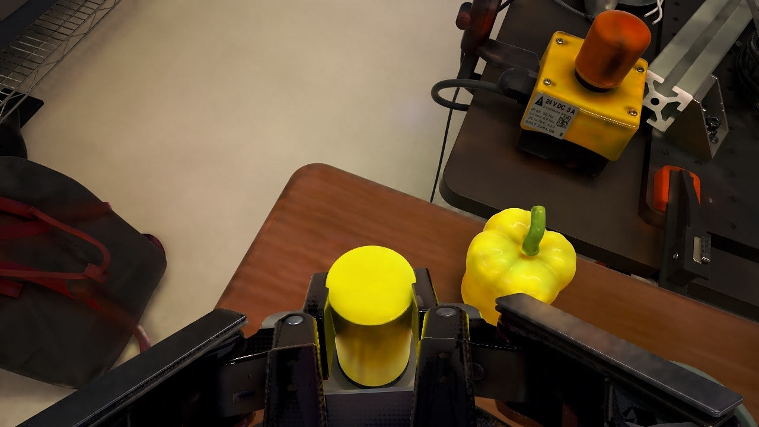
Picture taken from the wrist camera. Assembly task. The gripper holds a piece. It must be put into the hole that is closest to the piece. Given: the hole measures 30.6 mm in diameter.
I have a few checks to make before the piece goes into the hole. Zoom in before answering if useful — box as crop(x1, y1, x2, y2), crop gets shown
crop(250, 247, 430, 427)
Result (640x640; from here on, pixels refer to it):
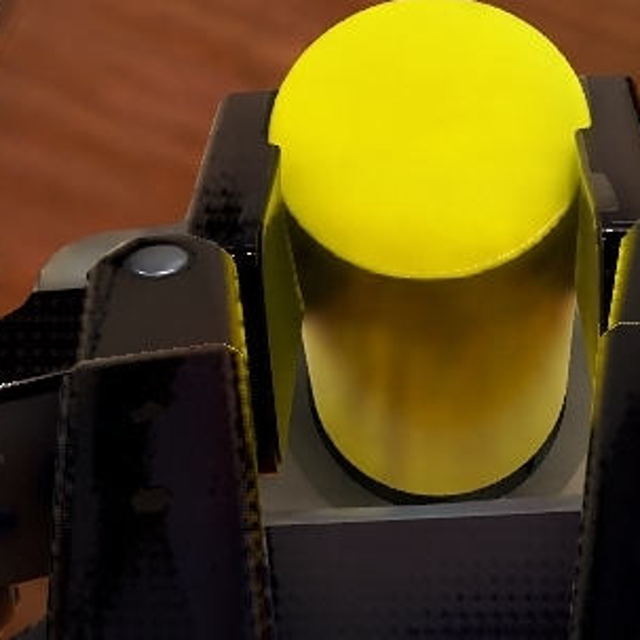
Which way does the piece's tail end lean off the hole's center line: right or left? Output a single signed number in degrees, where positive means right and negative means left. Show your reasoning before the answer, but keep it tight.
Bottom at [439, 370]
50 mm back along its center line: [430, 170]
If it were straight, that would be at [497, 204]
The difference has a component of 74.7 px left
At about 10.65 px/mm, that's 74.7 / 10.65 = 7.0 mm
Its tail end leans asin(7.0 / 50) = 8° that way, so its bottom points right
Answer: -8
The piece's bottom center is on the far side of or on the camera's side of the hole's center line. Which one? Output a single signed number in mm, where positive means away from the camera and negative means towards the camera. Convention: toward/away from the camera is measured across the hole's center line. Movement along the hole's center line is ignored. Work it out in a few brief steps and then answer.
Bottom at [439, 370], hole at [437, 380]
Gap along the axis ≈ 3.6 mm
Pushed straight in, it lands at [436, 380]
Its miss has a component of 0.5 px towards the camera
Scale that way ≈ 8.32 px/mm
Offset = 0.5 / 8.32 = 0.1 mm
Answer: -0.1
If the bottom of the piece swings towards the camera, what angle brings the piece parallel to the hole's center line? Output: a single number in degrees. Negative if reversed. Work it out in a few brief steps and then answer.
Bottom at [439, 370]
50 mm back along its center line: [430, 170]
If it were straight, that would be at [497, 204]
The difference has a component of 11.7 px away from the camera
At about 9.81 px/mm, that's 11.7 / 9.81 = 1.2 mm
Its tail end leans asin(1.2 / 50) = 1° that way, so its bottom points towards the camera
Answer: -1
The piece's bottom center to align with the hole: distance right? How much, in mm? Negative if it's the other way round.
+0.2
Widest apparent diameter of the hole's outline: 261 px
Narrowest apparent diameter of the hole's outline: 252 px
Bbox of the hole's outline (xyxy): [308, 257, 566, 512]
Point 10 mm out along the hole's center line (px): [447, 352]
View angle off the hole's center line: 18°
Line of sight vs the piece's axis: 22°
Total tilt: 8°
